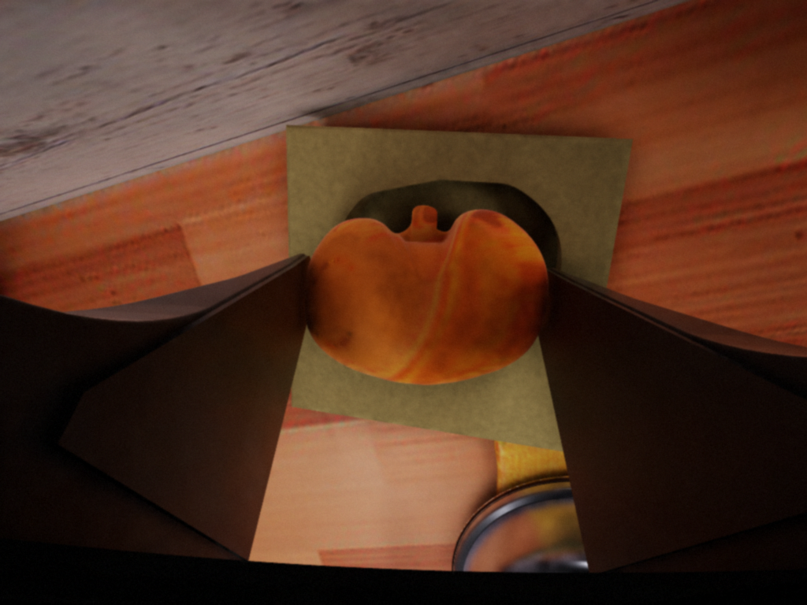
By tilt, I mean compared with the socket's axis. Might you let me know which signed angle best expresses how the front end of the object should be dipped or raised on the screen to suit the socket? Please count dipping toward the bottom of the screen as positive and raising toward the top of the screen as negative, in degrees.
-3.3°
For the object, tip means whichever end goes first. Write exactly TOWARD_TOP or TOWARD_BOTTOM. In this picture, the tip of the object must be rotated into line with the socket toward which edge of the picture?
TOWARD_TOP
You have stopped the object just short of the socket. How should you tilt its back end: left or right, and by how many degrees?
Left, 13.6°
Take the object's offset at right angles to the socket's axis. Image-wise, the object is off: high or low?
Low
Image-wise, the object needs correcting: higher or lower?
Higher
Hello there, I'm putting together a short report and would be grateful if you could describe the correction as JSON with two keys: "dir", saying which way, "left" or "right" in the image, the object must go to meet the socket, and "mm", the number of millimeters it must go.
{"dir": "right", "mm": 3.8}
